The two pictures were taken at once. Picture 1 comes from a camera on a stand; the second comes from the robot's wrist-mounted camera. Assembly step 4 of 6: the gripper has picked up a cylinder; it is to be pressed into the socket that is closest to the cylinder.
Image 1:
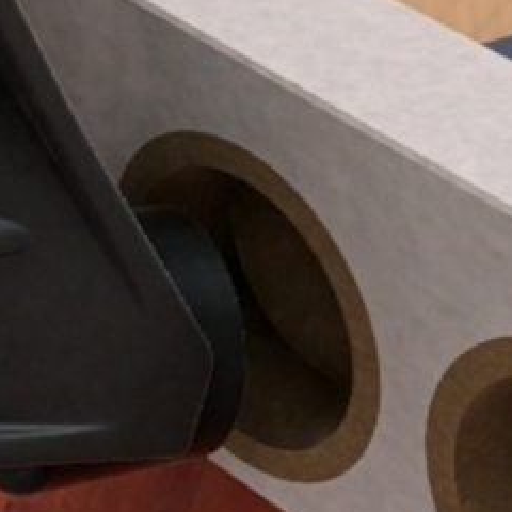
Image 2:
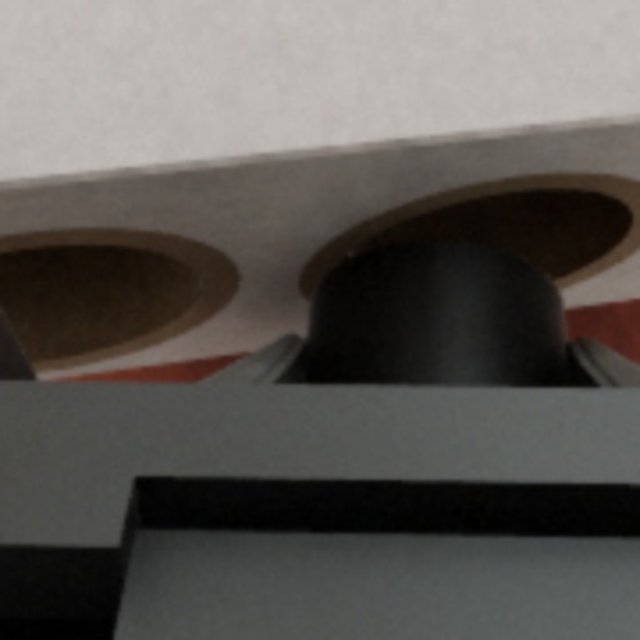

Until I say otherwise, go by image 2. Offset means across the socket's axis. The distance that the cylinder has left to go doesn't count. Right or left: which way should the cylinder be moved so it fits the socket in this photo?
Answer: right
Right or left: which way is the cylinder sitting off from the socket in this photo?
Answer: left
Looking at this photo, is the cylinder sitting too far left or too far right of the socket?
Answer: It's sitting too far left.
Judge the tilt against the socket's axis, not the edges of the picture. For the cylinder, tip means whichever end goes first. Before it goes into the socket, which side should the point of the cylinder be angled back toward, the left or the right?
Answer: It should be angled back toward the left.
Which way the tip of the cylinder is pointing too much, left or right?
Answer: It points too much to the right.
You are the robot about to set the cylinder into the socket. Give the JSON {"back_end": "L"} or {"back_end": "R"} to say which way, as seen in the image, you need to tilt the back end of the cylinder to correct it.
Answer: {"back_end": "R"}
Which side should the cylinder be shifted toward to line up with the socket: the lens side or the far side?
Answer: the lens side
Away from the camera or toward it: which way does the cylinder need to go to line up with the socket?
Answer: toward
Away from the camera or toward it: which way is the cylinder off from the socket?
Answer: away
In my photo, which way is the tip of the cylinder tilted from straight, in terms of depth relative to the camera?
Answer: Away from the camera
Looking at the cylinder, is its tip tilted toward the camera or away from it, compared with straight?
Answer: away
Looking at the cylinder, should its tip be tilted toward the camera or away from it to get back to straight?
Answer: toward
